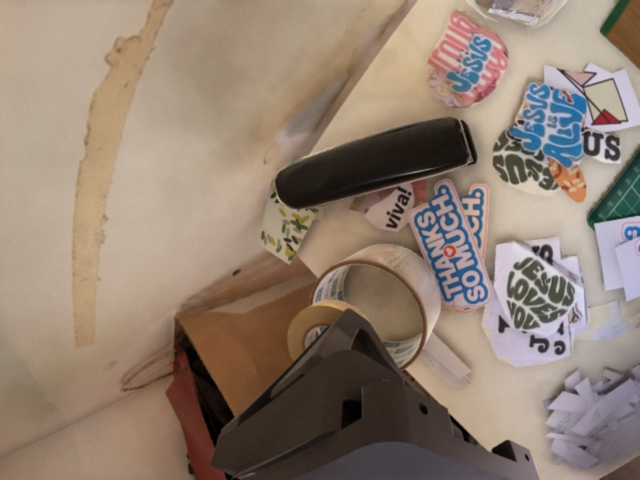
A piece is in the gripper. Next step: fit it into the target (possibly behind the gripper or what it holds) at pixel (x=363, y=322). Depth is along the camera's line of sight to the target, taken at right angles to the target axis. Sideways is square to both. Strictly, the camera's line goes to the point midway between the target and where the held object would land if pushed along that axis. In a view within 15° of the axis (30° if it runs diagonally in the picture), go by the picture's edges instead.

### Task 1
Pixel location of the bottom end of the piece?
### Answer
[335, 340]

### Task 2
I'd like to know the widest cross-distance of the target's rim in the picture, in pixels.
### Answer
117

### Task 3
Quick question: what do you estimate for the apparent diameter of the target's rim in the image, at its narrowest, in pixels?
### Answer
99

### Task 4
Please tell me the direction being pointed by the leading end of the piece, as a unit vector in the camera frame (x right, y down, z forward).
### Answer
[0.44, -0.08, 0.89]

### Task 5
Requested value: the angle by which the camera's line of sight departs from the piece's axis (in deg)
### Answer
32

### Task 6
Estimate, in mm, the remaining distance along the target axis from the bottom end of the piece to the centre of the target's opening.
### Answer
30.6 mm

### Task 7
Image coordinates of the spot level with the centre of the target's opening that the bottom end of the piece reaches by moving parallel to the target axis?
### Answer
[358, 318]

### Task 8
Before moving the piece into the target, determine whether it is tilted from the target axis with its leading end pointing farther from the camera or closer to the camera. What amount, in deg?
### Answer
8 deg farther

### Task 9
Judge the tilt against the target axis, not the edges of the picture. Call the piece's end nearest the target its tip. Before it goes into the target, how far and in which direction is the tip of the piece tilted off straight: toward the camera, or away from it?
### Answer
8° away from the camera

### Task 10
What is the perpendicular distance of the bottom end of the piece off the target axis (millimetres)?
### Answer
3.9
